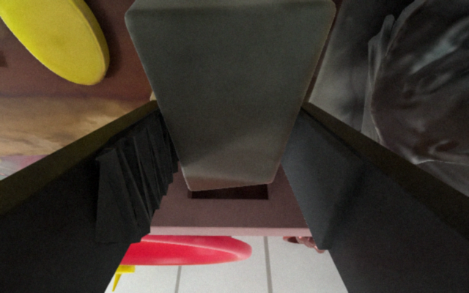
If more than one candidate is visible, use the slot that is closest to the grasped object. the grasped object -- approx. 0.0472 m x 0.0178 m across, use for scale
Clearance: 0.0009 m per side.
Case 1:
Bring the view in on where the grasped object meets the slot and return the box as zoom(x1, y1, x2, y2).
zoom(80, 0, 350, 270)
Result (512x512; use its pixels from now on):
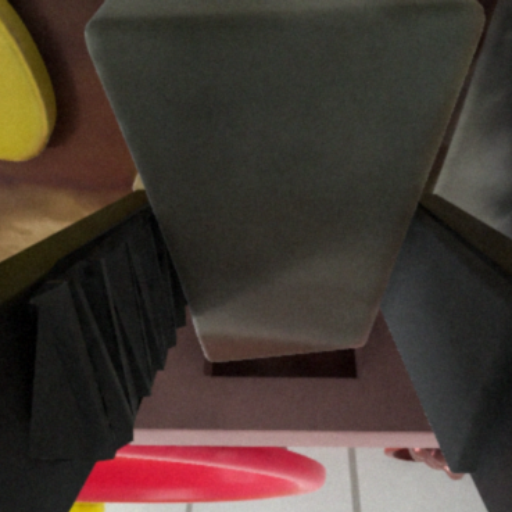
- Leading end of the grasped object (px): (284, 330)
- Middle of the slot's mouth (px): (283, 346)
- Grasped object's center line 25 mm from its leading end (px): (283, 280)
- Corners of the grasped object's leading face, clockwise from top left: (209, 313), (351, 301), (364, 349), (207, 365)
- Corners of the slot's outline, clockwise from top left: (210, 318), (358, 320), (365, 378), (201, 376)
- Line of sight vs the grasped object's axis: 30 degrees
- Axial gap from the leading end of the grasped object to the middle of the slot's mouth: 4.9 mm
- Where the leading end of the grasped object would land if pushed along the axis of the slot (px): (284, 337)
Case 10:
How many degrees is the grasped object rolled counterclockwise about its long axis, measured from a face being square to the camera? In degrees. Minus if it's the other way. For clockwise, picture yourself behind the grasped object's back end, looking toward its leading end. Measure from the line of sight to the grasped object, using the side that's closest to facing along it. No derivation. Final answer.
5
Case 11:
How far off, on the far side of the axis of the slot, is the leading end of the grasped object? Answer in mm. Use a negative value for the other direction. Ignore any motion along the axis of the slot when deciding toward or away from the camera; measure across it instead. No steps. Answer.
3.1
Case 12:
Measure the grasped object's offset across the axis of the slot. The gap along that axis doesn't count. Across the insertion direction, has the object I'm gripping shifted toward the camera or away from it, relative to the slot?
It has shifted away from the camera.
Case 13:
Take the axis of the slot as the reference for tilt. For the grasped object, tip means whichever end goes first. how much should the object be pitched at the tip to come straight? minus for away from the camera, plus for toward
-3°
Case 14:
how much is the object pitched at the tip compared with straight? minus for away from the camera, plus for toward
+3°
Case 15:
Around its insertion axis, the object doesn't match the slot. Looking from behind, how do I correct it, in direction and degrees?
Clockwise by 7°
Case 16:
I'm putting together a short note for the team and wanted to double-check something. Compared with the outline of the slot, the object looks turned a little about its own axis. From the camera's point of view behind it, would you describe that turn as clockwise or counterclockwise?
Counterclockwise
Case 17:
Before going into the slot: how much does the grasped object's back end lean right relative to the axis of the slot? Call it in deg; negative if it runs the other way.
0
